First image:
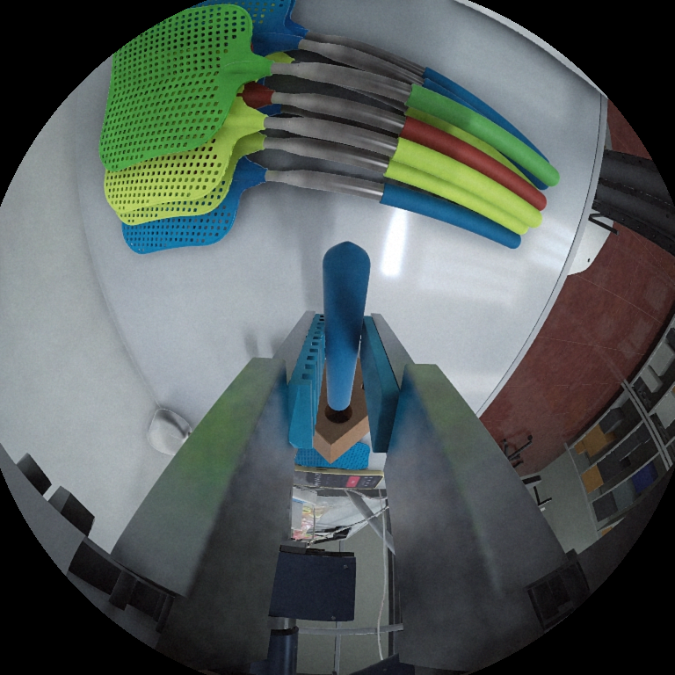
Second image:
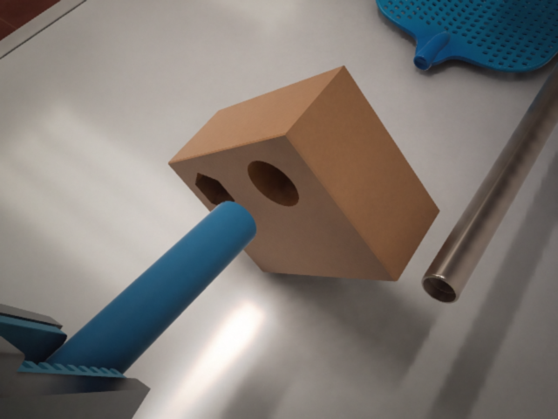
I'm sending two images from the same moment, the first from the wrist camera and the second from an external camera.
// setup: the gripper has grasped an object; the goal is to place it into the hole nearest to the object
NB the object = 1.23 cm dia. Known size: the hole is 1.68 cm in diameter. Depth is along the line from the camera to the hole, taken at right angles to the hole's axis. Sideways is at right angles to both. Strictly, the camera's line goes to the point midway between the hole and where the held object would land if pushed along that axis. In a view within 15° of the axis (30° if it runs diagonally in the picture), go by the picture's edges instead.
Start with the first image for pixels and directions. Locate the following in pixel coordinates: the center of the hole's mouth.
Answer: (338, 411)
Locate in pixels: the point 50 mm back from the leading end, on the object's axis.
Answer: (341, 349)
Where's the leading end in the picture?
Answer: (338, 400)
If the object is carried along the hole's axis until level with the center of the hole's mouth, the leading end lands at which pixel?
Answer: (337, 417)
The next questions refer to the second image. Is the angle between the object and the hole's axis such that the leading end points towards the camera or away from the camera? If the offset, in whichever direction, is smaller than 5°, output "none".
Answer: Away
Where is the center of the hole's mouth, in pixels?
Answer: (272, 184)
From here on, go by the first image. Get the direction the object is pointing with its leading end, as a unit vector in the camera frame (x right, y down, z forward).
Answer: [-0.02, 0.59, 0.81]
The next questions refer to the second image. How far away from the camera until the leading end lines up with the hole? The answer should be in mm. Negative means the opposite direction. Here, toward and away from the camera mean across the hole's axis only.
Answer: 4
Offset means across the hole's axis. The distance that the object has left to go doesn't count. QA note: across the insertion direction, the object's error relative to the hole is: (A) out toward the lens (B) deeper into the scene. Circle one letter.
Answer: A
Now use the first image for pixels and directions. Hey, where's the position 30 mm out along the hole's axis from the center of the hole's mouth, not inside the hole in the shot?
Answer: (340, 378)
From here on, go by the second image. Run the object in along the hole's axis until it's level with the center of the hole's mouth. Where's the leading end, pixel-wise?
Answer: (274, 176)
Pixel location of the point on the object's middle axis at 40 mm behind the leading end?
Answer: (126, 327)
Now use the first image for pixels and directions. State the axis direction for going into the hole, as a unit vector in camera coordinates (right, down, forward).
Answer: [-0.04, 0.78, 0.62]
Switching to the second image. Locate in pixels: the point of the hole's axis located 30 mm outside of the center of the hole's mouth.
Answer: (205, 266)
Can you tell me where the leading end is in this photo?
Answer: (237, 220)
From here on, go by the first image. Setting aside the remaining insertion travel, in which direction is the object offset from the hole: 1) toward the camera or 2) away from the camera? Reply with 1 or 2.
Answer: 1
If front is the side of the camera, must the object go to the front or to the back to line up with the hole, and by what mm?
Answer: To the back, 4 mm.
